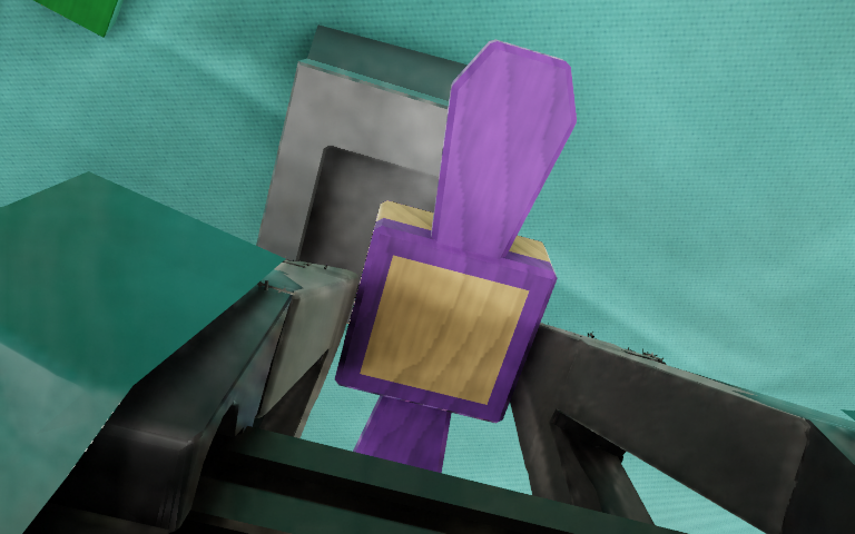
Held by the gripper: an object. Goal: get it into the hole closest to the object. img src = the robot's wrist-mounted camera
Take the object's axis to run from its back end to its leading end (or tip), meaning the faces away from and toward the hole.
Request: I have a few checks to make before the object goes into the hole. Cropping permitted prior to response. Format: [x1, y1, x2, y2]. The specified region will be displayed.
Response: [160, 10, 660, 510]
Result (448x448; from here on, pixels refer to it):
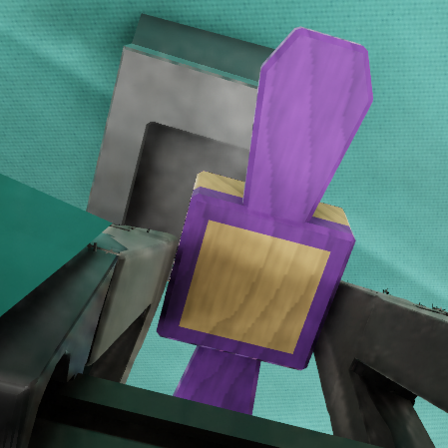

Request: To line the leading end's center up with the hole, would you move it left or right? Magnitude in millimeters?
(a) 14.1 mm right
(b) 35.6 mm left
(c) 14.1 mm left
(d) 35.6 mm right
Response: c

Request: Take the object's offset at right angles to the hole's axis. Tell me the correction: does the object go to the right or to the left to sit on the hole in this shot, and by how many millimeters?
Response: To the left, 14.1 millimeters

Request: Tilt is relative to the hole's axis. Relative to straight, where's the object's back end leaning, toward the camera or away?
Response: It's leaning away from the camera.

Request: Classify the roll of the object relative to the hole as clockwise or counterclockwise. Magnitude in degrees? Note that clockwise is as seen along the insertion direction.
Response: counterclockwise, 1°

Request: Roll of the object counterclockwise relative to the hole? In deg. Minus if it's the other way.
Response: 1

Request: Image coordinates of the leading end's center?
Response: (252, 254)

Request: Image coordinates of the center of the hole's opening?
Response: (195, 201)

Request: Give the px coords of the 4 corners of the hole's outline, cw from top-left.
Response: (147, 119), (277, 157), (239, 276), (116, 243)

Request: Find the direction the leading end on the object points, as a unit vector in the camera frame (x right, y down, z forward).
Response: [0.01, -0.39, 0.92]

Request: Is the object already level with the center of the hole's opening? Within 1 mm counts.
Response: no

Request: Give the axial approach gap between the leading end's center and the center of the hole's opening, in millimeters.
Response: 37.0 mm

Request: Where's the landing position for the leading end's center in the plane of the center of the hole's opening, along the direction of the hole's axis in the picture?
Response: (247, 205)

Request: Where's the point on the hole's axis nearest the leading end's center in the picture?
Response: (186, 250)
